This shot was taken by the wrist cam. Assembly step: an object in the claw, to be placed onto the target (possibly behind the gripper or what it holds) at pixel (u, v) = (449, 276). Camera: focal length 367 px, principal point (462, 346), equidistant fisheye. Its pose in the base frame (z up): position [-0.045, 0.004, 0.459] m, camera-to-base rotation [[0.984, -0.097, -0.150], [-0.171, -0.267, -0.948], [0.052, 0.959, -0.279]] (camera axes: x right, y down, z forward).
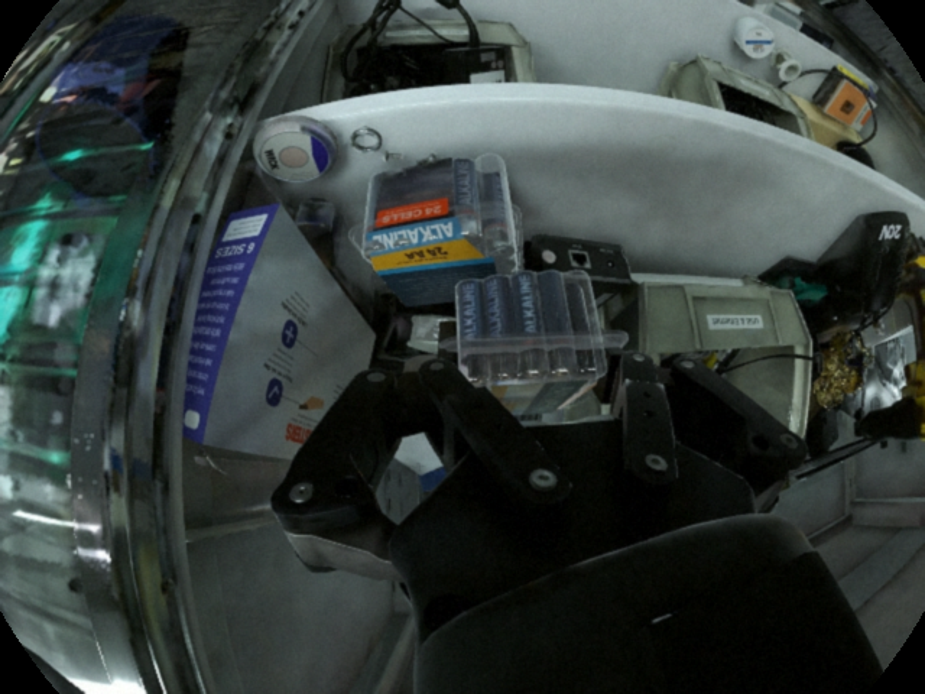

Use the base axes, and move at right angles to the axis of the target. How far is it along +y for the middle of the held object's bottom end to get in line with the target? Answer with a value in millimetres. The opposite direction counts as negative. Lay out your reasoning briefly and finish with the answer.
Move right ≈ -31.9 mm, along [1.00, -0.09, 0.00]
Move to the far side ≈ 14.9 mm, along [-0.09, -1.00, 0.00]
y: -31.9 × -0.09 + 14.9 × -1.0 = -12.0 mm
Answer: -12.0
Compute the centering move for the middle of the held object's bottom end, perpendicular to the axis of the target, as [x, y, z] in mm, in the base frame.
[-33.1, -11.9, 0.0]
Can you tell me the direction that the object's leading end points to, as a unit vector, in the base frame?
[0.00, -0.09, -1.00]
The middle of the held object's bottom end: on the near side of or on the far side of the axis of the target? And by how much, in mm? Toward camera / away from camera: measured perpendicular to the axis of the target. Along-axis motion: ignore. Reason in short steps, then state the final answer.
Leading end at (516, 307), target at (449, 276)
Gap along the axis ≈ 26.6 mm
Pushed straight on, it lands at (510, 257)
Its miss has a component of 13.9 px to the near side
Scale that way ≈ 0.93 px/mm
Offset = 13.9 / 0.93 = 14.9 mm
Answer: Near side, 14.9 mm
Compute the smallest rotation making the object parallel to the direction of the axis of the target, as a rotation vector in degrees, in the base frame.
[5, 0, 0]
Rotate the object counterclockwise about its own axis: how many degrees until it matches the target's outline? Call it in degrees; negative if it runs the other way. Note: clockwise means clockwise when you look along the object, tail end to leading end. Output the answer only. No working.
9
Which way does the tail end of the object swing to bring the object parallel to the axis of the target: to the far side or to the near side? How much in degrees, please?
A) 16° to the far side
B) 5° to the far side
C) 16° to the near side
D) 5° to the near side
B
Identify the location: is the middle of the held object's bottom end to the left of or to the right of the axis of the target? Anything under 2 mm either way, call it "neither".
Right
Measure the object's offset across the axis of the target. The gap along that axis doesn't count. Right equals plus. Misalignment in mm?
31.9 mm
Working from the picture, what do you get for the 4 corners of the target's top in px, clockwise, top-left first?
(358, 253), (513, 230), (518, 295), (405, 308)
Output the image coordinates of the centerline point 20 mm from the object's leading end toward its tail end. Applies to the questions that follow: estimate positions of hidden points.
(520, 347)
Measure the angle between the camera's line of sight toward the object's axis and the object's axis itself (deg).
63°
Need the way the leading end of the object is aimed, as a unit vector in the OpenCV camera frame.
[-0.04, -0.93, 0.37]
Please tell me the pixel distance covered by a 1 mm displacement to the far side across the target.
0.9
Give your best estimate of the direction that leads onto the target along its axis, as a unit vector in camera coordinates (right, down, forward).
[-0.05, -0.96, 0.28]
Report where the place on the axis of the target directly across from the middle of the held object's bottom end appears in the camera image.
(451, 323)
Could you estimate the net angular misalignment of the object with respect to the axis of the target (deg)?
5°
